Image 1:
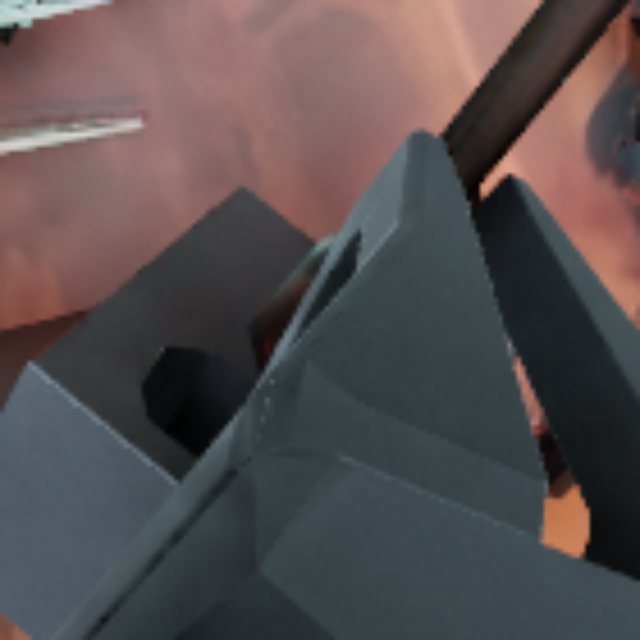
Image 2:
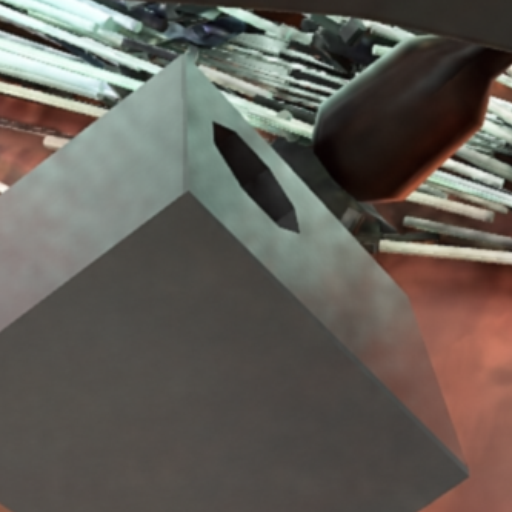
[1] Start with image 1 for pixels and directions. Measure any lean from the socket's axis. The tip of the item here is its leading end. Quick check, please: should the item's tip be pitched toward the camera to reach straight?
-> Yes
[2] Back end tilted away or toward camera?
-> toward
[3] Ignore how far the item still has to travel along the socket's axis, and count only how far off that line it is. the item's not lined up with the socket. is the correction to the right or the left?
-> to the left
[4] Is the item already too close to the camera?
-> No
